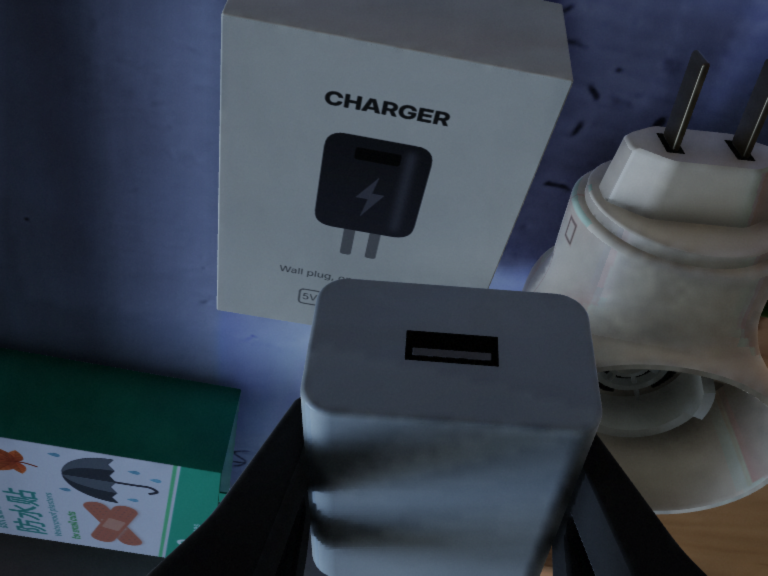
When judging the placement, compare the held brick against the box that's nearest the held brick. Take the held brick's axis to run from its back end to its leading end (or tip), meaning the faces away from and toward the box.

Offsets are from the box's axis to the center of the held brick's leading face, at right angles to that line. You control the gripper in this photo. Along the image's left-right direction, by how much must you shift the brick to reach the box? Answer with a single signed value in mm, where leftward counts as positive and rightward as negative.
+15.5 mm
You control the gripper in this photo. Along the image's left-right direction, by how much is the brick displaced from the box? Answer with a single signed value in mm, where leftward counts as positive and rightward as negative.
-15.5 mm
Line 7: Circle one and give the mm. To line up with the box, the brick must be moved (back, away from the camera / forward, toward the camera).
Forward, toward the camera, 6.9 mm
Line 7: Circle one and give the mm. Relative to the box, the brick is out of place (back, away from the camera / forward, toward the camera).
Back, away from the camera, 6.9 mm
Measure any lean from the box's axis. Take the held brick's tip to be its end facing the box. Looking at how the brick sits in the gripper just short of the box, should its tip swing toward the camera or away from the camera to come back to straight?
Its tip should swing 3° toward the camera.
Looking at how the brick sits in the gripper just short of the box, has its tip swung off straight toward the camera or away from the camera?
Its tip has swung 3° away from the camera.
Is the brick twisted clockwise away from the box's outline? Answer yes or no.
No
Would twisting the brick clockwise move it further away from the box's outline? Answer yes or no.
No
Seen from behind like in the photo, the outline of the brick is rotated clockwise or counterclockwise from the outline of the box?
counterclockwise
